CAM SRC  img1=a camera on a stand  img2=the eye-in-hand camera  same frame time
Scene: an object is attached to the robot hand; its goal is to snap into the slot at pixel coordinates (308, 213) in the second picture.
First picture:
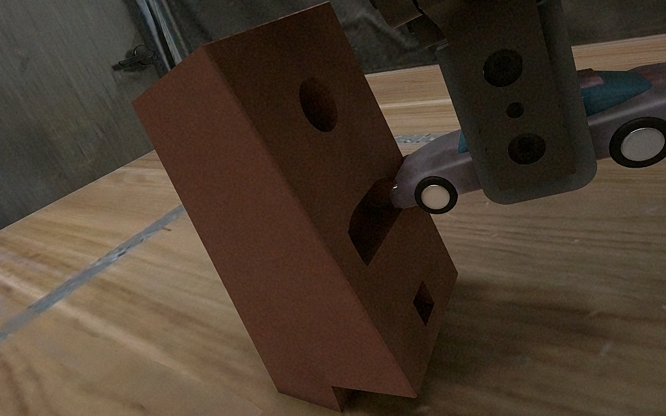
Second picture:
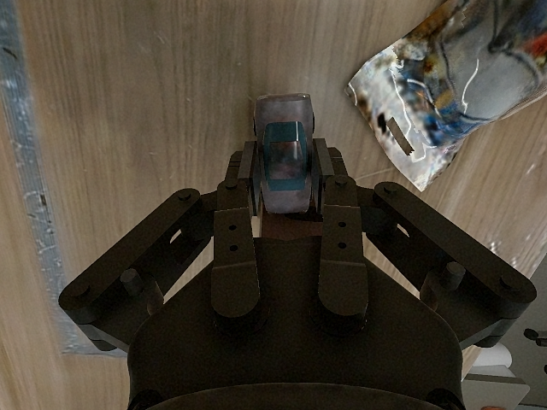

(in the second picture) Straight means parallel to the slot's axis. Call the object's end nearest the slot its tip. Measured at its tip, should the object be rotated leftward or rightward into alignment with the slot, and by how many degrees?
Leftward, 9°
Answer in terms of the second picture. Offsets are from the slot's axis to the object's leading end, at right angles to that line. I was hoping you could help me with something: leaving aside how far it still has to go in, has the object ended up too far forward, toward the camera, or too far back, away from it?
forward
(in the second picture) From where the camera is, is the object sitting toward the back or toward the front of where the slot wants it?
front
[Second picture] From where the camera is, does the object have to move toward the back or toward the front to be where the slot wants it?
back
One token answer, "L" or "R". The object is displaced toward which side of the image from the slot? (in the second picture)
L
